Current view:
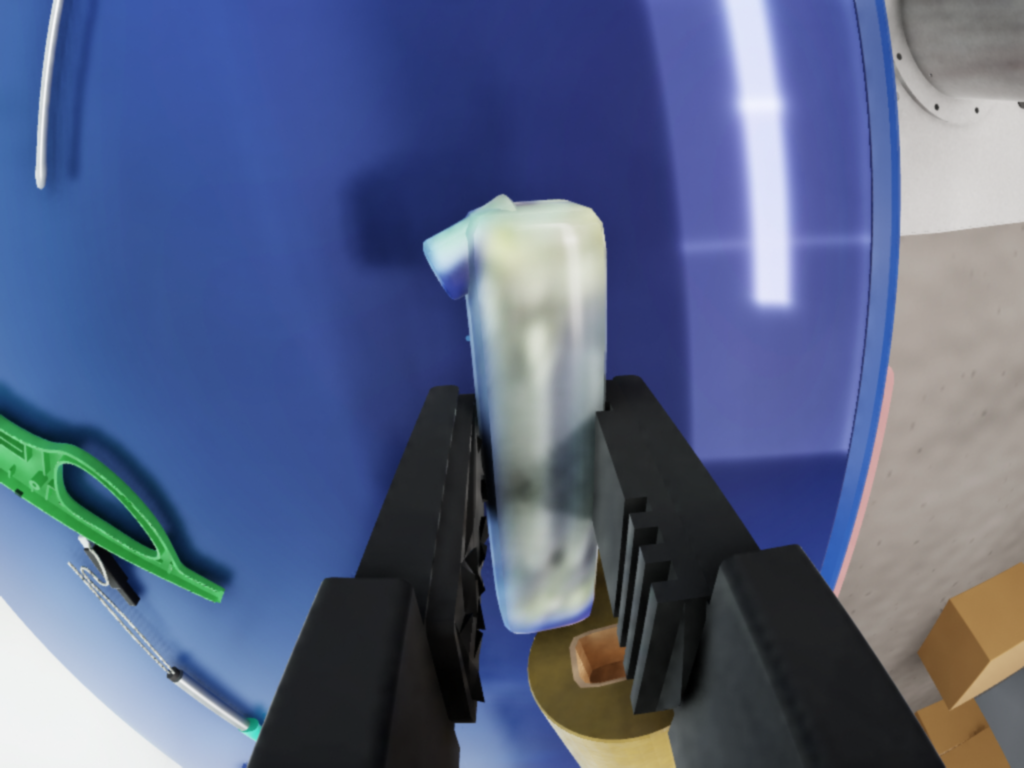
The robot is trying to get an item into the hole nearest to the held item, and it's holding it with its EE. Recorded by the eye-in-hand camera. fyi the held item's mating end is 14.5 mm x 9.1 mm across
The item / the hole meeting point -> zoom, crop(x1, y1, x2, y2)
crop(200, 248, 720, 768)
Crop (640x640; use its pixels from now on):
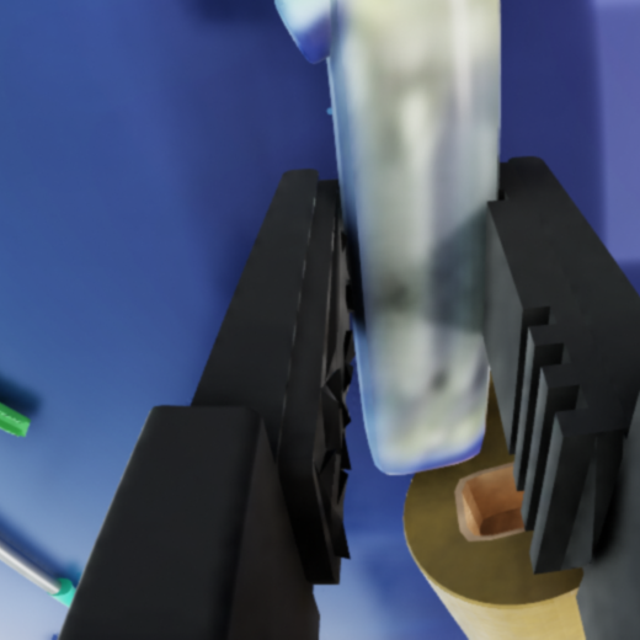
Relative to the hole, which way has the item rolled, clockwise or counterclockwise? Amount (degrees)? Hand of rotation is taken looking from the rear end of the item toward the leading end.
9° counterclockwise
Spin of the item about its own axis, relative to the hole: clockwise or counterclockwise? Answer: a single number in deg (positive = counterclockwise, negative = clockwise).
9
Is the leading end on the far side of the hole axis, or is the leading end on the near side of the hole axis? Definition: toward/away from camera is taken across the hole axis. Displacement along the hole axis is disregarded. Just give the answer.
far side
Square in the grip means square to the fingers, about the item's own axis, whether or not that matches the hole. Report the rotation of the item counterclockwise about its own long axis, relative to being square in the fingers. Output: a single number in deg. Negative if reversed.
9
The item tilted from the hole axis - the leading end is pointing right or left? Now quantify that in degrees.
15° left
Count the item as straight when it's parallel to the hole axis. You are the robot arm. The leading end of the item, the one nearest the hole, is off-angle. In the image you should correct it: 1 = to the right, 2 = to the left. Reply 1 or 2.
1
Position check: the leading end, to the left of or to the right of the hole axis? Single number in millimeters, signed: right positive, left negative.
-9
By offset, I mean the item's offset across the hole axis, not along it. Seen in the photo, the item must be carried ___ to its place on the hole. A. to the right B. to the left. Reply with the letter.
A
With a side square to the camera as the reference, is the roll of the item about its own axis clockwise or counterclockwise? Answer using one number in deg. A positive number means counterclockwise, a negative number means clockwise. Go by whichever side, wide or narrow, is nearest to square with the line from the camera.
12
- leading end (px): (424, 450)
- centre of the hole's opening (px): (521, 494)
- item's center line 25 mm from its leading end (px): (419, 302)
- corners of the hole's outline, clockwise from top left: (459, 479), (569, 449), (587, 509), (468, 540)
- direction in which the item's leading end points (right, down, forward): [0.06, 0.90, 0.44]
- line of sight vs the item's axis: 39°
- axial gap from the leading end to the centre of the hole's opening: 9 mm
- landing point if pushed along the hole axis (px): (441, 484)
